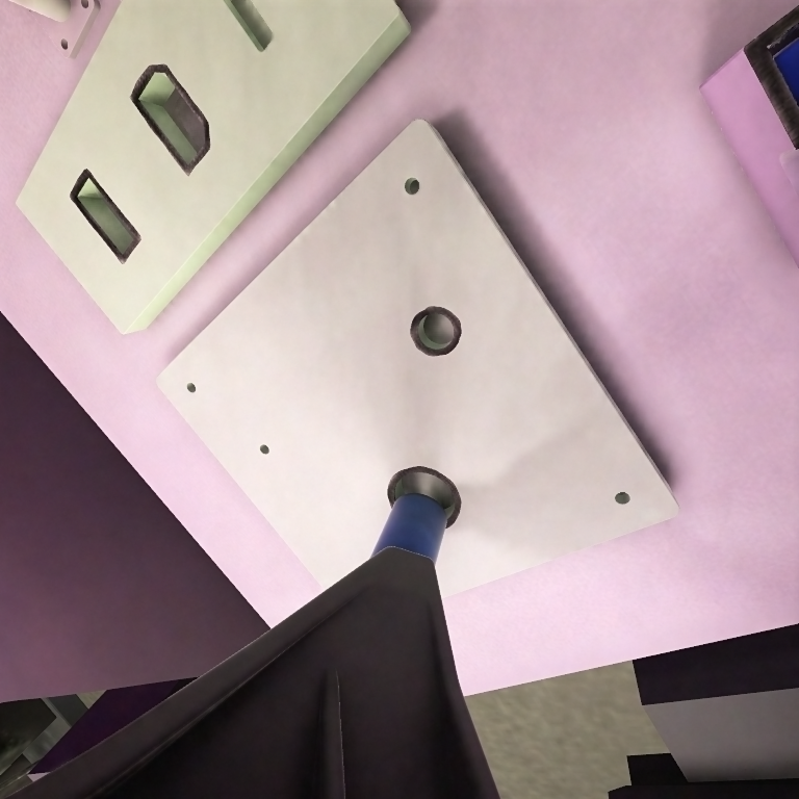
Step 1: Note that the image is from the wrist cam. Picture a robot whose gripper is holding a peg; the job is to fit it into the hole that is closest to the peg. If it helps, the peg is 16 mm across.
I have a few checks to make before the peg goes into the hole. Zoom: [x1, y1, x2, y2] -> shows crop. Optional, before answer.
[340, 430, 470, 560]
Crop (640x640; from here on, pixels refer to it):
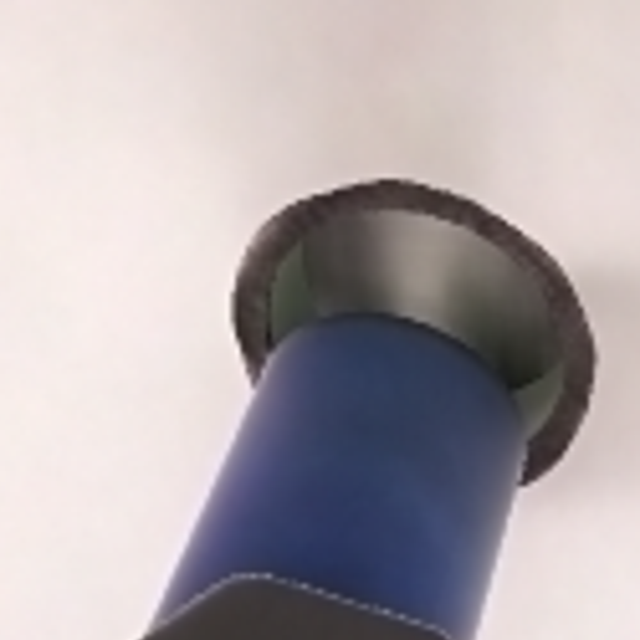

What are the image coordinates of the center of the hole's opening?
(412, 346)

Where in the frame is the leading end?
(393, 417)

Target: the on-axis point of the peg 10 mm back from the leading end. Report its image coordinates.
(349, 539)

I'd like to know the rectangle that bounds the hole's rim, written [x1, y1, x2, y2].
[266, 211, 564, 474]

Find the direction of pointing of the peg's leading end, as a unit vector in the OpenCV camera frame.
[0.28, -0.43, 0.86]

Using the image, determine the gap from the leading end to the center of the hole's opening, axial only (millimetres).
2.7 mm

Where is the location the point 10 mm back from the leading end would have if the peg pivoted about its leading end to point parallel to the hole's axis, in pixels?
(347, 526)

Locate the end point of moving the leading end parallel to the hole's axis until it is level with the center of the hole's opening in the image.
(404, 390)

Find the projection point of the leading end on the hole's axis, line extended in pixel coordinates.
(401, 372)

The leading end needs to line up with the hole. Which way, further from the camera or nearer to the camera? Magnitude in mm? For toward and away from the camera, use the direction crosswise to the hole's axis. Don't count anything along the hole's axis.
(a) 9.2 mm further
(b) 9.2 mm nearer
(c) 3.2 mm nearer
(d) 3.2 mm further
c

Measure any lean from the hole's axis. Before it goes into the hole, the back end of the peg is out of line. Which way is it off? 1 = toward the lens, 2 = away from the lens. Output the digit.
2

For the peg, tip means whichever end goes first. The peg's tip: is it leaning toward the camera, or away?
toward

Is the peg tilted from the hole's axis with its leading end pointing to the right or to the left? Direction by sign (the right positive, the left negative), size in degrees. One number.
-2.0
